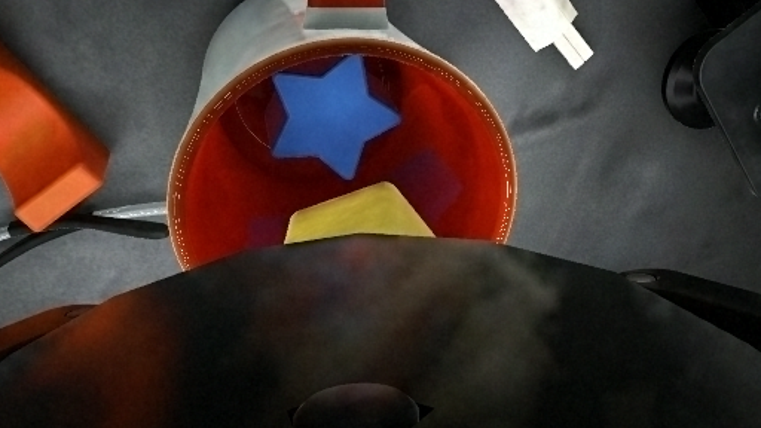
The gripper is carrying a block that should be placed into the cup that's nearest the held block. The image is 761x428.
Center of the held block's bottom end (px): (364, 258)
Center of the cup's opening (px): (351, 212)
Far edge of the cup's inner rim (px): (393, 336)
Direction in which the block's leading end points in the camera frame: [-0.09, -0.35, 0.93]
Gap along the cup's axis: 12.2 mm
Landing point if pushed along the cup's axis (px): (357, 236)
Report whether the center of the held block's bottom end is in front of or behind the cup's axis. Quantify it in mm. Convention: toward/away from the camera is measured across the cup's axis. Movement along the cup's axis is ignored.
Behind, 7.2 mm
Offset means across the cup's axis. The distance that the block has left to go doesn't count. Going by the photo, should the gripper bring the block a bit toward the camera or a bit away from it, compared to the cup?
A bit toward the camera, 7.2 mm.
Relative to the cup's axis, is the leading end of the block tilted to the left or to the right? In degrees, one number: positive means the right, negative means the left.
7.0
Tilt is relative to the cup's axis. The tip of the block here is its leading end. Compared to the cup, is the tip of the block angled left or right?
Right.
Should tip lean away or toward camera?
toward
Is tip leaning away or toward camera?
away
